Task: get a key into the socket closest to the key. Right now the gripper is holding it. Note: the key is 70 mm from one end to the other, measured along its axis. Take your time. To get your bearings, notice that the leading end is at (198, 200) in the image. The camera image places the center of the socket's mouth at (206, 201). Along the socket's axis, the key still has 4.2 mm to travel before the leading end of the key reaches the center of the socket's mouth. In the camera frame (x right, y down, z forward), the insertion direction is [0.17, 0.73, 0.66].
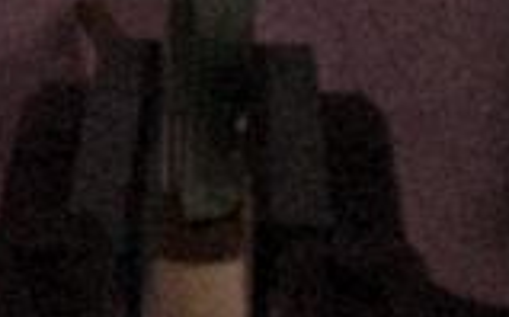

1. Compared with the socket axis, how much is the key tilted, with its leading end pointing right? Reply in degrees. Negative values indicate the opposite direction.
-7.4
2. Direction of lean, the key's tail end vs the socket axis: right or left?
Right
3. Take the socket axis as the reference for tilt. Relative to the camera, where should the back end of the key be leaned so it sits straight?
Away from the camera
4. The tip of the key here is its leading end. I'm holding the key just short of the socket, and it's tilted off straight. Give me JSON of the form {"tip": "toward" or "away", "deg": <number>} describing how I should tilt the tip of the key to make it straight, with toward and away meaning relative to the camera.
{"tip": "toward", "deg": 7.0}
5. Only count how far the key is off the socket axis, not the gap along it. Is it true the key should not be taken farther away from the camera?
No
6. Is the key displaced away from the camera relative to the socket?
No
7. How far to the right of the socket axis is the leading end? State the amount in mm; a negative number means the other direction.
-0.9
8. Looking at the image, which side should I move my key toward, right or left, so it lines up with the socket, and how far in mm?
Right, 0.9 mm
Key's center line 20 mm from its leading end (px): (203, 88)
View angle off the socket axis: 42.0 deg
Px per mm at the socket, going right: 8.7
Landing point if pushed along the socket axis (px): (202, 224)
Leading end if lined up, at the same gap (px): (202, 177)
